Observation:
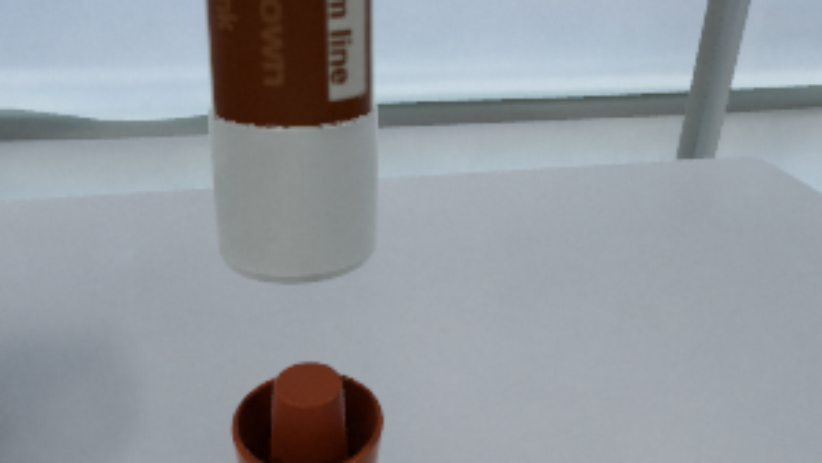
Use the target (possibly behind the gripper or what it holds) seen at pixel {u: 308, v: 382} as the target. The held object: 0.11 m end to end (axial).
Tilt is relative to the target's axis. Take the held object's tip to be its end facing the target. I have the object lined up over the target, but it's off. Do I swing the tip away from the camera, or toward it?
Away from the camera.
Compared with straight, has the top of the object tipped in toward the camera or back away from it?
It has tipped 5 degrees back away from the camera.
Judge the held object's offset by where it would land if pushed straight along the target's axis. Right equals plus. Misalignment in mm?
-0.7 mm
